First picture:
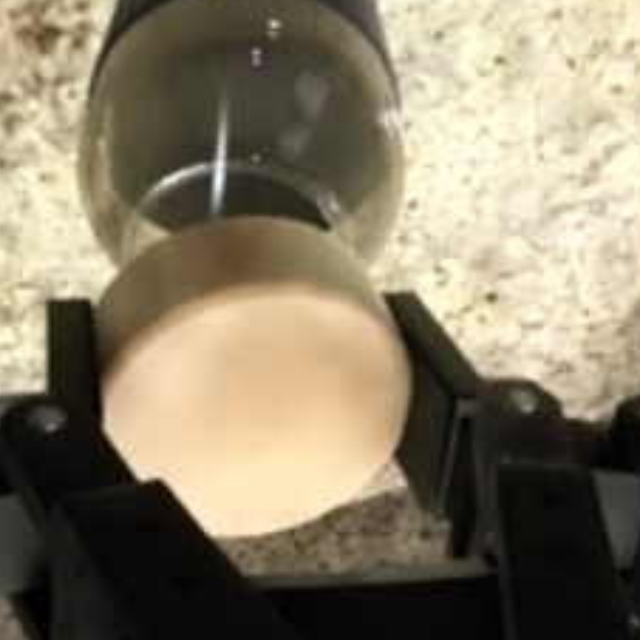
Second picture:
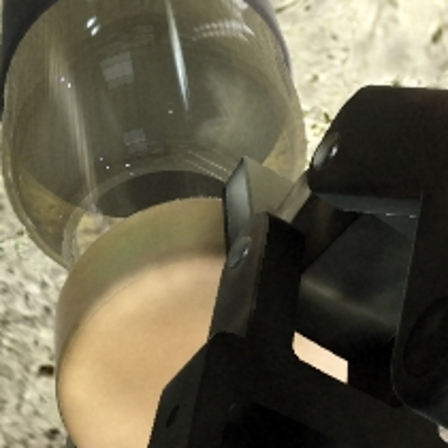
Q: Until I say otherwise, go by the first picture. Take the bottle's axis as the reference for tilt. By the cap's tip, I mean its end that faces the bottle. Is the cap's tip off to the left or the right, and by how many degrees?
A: The left, 11°

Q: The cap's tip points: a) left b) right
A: a

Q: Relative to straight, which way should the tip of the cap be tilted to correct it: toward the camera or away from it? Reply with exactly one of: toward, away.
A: toward

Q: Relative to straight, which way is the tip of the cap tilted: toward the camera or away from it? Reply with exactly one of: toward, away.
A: away

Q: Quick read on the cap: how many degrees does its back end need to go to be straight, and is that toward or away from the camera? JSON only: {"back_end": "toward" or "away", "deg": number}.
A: {"back_end": "away", "deg": 4}

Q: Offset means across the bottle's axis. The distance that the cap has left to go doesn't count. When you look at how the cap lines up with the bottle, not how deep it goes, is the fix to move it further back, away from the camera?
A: No

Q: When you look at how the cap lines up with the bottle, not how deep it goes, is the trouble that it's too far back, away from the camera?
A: Yes

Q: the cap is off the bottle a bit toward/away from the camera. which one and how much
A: away, 3 mm
